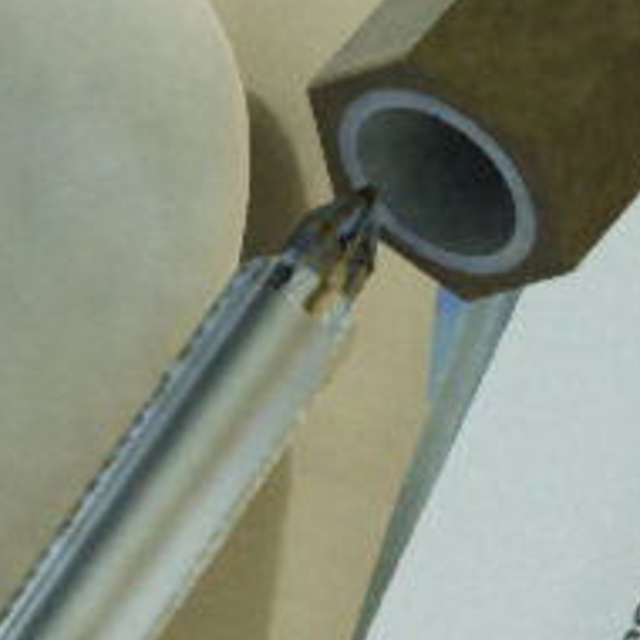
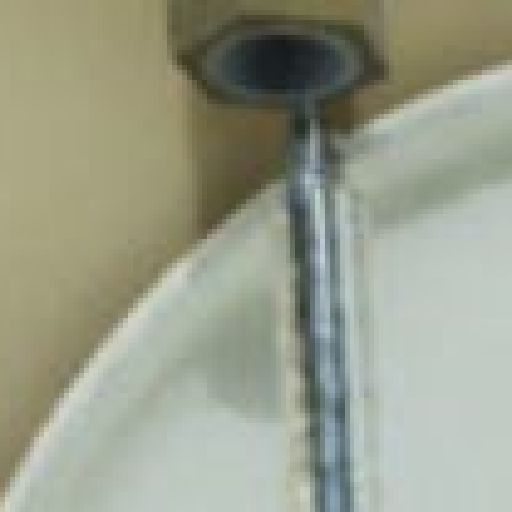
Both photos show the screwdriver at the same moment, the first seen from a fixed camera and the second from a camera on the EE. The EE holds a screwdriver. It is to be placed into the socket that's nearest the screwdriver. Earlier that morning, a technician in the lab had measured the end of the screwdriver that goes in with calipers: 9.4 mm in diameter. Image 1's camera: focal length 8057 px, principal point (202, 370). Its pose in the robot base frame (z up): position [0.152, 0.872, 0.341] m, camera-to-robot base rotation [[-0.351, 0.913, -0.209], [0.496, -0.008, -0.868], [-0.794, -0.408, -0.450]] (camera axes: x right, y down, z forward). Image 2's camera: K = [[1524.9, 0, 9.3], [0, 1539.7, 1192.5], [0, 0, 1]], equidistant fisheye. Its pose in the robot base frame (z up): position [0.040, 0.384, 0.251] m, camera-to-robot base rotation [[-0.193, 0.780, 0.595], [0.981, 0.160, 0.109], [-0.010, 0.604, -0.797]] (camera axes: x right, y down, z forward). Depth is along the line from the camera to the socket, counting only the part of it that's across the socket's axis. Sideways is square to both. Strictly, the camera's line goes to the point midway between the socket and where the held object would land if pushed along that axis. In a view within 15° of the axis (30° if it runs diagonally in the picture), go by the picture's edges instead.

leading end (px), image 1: (375, 190)
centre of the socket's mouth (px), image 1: (436, 182)
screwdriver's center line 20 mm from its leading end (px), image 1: (234, 396)
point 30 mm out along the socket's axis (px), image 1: (191, 461)
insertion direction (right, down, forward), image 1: [0.55, -0.63, 0.55]
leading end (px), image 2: (307, 97)
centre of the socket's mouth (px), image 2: (281, 65)
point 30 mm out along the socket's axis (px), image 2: (300, 331)
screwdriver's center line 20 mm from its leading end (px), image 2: (322, 284)
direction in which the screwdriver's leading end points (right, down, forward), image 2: [-0.05, -0.95, -0.30]
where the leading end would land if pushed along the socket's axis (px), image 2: (303, 50)
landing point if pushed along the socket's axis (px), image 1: (420, 139)

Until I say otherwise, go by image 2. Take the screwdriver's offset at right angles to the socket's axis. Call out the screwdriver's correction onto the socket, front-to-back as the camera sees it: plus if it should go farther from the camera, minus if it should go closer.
+3 mm

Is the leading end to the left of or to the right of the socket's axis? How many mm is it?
2 mm right

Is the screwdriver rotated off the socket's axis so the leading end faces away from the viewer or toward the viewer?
toward

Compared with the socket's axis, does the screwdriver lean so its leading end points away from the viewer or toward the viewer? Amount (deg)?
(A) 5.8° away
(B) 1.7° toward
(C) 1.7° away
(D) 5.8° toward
D

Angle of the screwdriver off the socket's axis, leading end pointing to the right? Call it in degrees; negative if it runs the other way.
-0.4

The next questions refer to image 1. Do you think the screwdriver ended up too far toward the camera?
Yes
